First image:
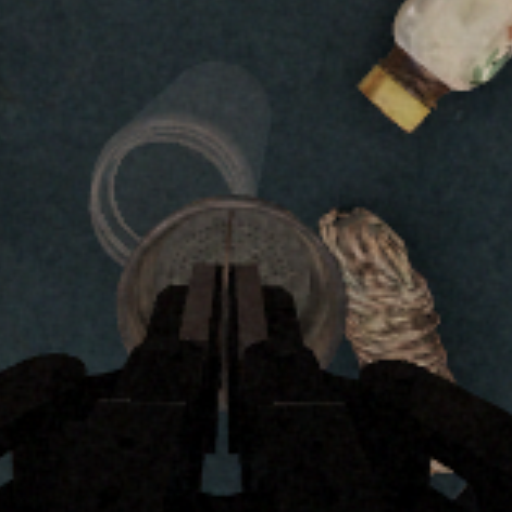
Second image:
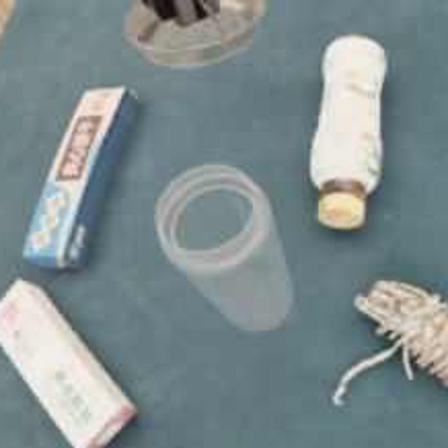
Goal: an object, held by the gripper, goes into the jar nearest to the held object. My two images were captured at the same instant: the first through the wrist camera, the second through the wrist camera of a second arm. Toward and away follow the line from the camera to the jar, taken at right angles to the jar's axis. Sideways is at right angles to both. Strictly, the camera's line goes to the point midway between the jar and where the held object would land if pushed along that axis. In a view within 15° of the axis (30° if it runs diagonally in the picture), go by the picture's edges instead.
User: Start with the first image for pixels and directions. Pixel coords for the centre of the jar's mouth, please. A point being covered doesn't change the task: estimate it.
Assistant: [163, 210]
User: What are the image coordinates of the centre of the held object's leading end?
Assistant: [231, 280]
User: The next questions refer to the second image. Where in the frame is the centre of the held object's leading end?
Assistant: [199, 35]
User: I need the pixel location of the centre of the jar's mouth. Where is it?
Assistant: [204, 207]
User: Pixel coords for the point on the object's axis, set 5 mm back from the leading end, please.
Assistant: [198, 27]
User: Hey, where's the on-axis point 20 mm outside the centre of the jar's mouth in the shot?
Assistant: [194, 190]
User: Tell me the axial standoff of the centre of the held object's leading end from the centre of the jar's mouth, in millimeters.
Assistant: 97.7 mm
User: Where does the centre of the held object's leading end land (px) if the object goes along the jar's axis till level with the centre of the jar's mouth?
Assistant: [242, 155]
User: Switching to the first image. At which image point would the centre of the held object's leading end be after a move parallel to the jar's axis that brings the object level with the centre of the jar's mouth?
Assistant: [255, 171]
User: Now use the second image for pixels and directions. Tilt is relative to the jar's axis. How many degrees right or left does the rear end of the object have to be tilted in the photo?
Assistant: 5.4° left.
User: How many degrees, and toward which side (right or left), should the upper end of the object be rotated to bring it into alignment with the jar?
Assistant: 5.4° to the left
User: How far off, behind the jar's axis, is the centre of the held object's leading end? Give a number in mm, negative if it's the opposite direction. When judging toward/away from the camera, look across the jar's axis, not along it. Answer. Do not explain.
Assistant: +23.0
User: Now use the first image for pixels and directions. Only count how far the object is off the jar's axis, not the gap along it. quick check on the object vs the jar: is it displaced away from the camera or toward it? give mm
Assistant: toward the camera, 27.6 mm
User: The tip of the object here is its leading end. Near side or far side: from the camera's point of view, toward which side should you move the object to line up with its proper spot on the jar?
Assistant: Far side
